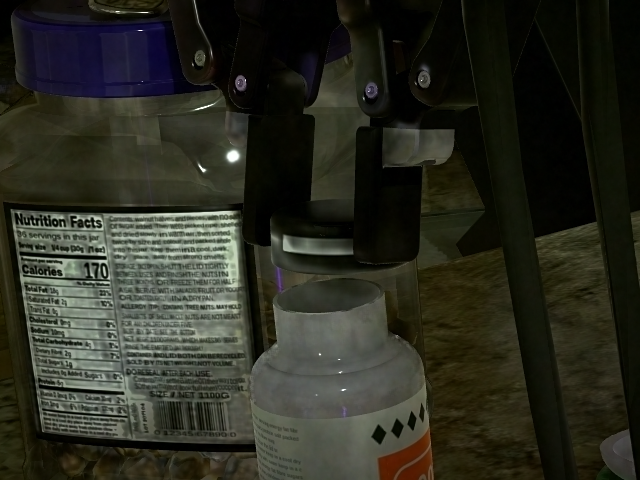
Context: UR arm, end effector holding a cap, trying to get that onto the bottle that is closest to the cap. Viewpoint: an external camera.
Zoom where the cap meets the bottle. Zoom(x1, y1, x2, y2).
zoom(180, 130, 470, 420)
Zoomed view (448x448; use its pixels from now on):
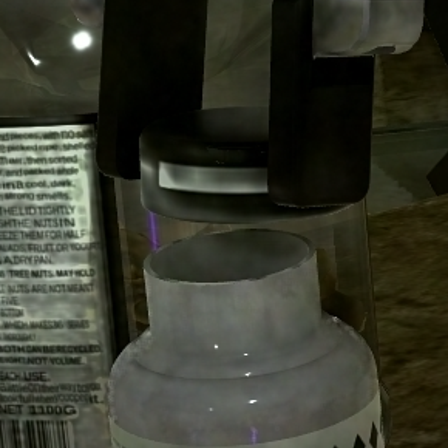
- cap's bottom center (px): x=249, y=201
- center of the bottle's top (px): x=229, y=256
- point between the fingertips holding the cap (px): x=234, y=189
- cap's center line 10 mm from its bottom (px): x=248, y=148
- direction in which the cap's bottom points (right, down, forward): [0.03, 0.98, 0.20]
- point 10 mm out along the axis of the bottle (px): x=224, y=204
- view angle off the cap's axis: 78 degrees
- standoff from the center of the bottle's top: 7 mm
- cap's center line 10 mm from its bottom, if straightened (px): x=244, y=149
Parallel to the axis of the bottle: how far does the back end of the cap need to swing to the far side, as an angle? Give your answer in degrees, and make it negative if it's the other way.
-5
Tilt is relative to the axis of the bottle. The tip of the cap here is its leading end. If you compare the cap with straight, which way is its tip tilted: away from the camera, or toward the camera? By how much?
Toward the camera, 5 degrees
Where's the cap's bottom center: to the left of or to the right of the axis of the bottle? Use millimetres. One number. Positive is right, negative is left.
5
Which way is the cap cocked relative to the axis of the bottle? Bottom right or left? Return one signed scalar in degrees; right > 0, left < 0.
-4
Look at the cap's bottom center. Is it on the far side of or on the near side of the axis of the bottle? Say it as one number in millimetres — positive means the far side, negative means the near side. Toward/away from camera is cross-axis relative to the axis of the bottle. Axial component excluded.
10
